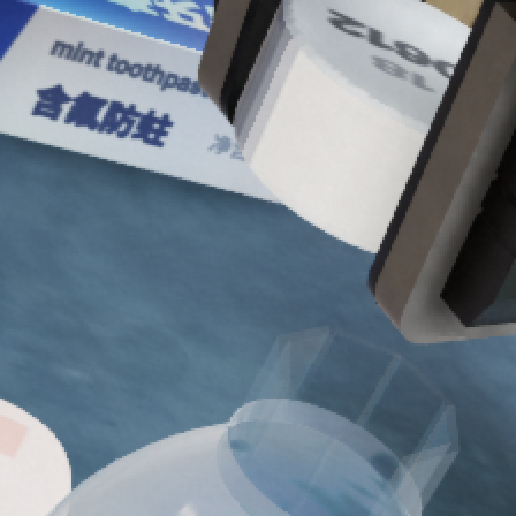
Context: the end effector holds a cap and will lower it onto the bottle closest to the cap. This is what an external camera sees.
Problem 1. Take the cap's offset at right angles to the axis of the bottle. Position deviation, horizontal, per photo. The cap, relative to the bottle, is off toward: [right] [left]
Left
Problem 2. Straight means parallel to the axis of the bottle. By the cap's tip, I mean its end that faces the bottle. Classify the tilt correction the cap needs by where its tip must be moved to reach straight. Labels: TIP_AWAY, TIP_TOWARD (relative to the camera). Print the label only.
TIP_TOWARD
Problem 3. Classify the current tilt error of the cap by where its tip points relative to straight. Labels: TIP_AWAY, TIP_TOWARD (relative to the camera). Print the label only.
TIP_AWAY
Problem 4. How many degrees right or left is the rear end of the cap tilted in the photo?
2° left.
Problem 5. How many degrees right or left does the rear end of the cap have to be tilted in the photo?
2° right.
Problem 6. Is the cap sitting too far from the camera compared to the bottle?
No
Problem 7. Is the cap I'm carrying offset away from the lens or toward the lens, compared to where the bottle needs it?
It's offset toward the lens.
